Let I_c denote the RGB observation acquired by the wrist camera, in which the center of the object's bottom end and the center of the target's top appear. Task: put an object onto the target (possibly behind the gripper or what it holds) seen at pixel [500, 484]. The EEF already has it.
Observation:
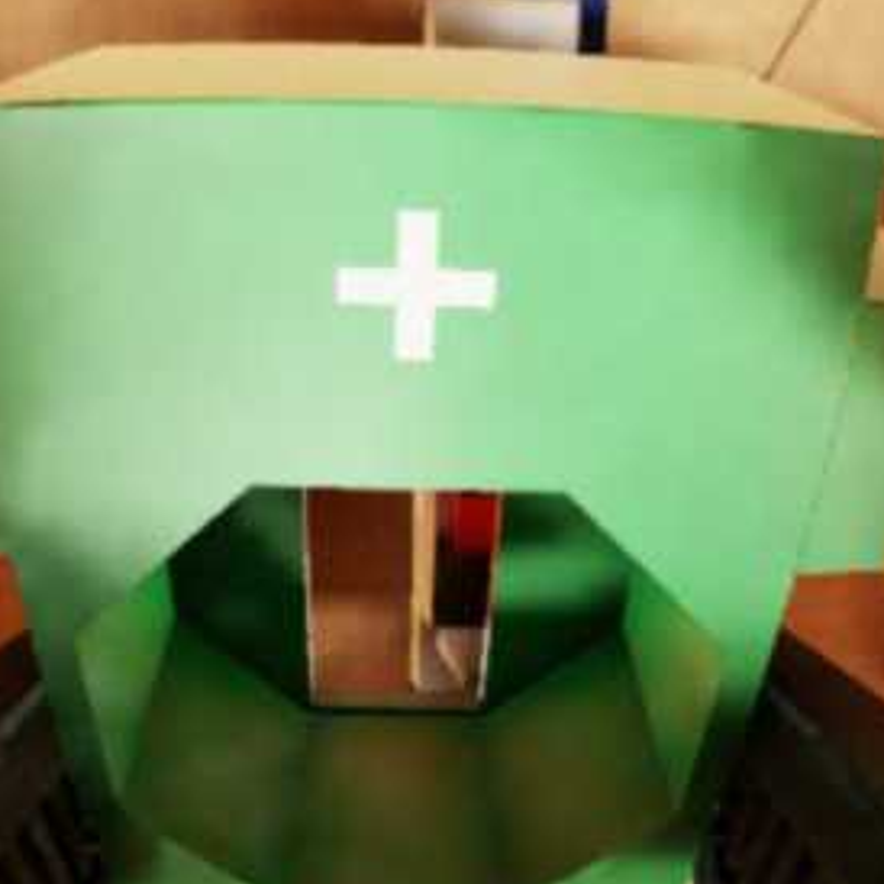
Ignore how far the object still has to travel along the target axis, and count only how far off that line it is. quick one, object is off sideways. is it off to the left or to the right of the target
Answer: to the left

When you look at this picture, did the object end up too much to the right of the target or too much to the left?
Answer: left

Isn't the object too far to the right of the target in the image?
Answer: No

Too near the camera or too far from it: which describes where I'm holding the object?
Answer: Too far from it.

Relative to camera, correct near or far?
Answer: Near

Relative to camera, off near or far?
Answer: Far
